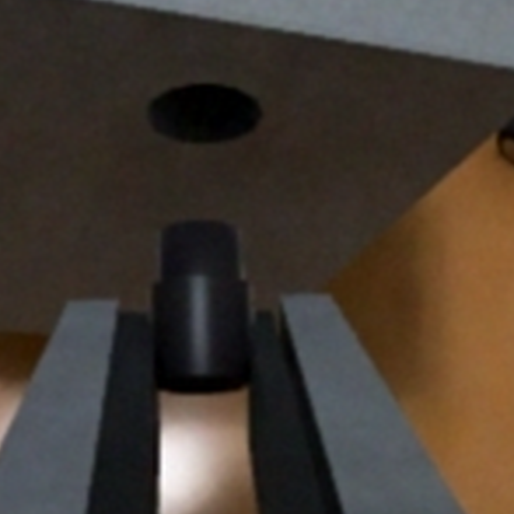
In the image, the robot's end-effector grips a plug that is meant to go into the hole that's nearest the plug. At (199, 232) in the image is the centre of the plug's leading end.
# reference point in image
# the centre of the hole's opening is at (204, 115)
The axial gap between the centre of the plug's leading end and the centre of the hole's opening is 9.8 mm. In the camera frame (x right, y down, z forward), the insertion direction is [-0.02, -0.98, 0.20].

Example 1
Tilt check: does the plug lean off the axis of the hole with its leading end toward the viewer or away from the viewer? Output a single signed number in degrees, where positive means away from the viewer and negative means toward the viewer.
-6
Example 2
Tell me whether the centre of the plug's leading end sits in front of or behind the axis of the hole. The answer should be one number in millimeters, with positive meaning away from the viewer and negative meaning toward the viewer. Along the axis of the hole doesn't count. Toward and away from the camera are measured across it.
+0.5
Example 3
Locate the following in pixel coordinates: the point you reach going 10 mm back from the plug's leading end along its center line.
(202, 357)
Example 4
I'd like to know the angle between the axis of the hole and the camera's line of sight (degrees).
60
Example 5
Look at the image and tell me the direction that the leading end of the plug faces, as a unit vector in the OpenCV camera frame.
[-0.02, -1.00, 0.09]
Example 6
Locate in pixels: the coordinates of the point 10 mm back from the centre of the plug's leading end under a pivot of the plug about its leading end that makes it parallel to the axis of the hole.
(201, 354)
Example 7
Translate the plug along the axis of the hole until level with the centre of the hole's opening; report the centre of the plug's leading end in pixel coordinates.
(197, 118)
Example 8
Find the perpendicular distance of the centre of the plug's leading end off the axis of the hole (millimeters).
0.7
